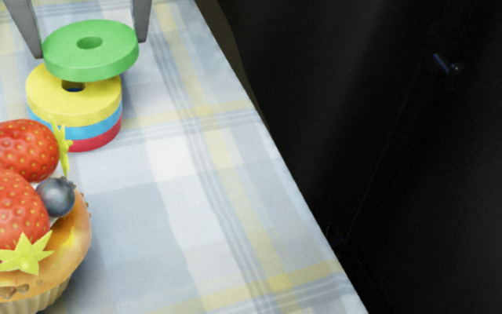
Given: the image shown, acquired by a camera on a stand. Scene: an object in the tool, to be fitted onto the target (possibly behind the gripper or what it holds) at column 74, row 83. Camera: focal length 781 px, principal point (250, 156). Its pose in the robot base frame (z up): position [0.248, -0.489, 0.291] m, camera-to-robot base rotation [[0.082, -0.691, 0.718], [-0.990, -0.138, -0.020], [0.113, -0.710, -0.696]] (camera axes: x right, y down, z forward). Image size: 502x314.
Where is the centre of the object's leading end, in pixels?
(92, 56)
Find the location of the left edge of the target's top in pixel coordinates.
(24, 84)
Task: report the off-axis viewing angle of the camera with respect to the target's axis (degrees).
51°
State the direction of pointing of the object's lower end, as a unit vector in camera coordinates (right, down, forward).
[0.03, 0.78, 0.63]
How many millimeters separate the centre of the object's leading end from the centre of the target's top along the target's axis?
10 mm
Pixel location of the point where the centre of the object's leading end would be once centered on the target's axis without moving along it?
(73, 66)
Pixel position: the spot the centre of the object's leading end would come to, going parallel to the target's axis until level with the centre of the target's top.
(92, 73)
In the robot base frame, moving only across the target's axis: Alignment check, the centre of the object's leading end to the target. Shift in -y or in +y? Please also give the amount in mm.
+y, 7 mm
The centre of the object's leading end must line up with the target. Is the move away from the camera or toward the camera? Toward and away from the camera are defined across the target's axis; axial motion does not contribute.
toward
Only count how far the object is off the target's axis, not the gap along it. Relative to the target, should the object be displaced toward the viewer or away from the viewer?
Toward the viewer
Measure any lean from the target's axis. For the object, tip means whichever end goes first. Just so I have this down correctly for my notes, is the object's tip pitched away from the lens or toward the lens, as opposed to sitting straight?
Toward
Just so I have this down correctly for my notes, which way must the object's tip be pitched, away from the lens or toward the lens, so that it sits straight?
Away
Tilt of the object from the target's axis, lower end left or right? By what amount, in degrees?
right, 7°
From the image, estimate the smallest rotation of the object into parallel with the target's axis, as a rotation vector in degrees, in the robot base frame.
[8, -5, 0]
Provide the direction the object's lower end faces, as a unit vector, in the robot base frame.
[-0.09, -0.15, -0.99]
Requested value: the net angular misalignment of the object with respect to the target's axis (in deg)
10°
